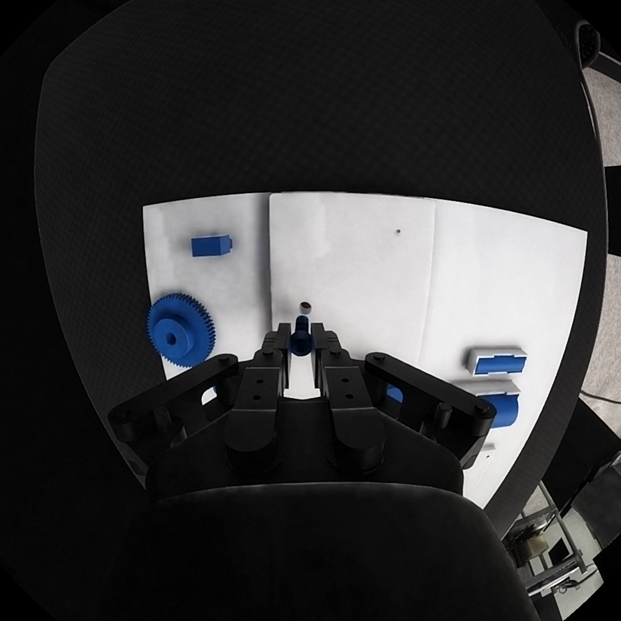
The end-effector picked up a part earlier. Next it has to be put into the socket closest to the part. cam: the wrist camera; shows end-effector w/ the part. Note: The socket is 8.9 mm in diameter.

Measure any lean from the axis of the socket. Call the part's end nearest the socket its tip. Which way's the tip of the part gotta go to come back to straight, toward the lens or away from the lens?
Away
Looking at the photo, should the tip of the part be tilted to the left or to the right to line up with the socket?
To the right.
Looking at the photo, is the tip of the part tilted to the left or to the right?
To the left.
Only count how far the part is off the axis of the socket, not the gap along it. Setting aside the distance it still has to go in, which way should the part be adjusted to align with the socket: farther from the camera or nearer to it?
Nearer
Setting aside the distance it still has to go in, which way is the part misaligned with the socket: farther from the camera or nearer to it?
Farther
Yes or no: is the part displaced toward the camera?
No
